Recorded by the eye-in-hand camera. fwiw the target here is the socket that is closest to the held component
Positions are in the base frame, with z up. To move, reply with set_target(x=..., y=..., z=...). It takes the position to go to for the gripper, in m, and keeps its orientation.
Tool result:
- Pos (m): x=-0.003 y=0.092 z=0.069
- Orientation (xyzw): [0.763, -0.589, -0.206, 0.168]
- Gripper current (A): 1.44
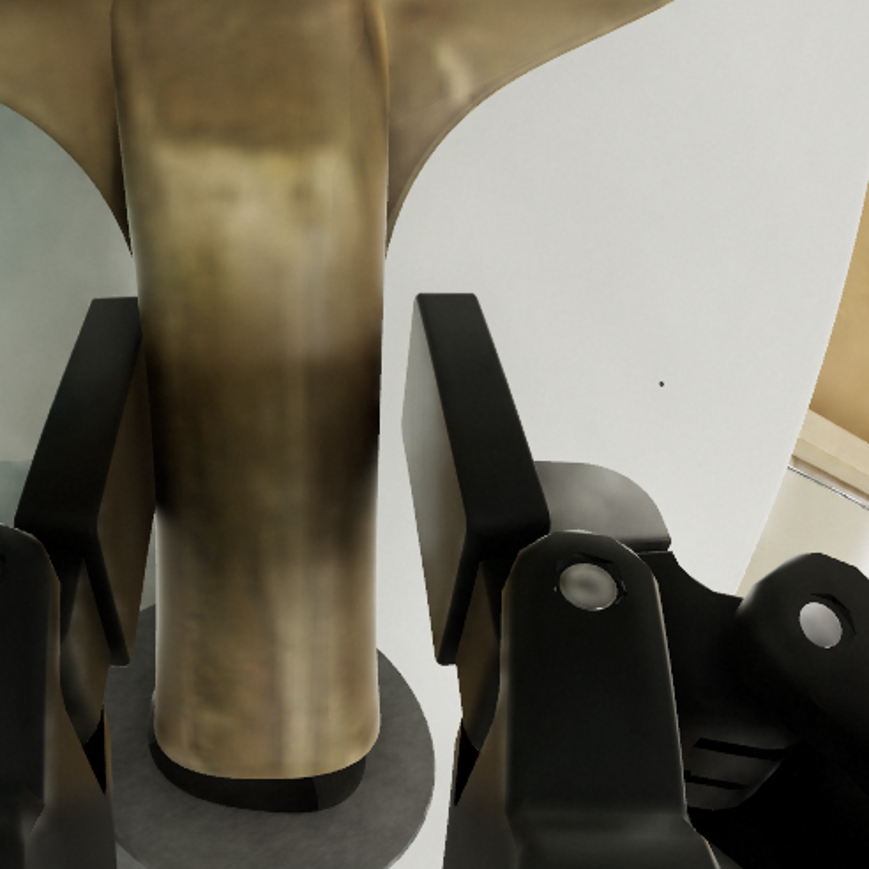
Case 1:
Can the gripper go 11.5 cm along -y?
set_target(x=-0.003, y=-0.023, z=0.069)
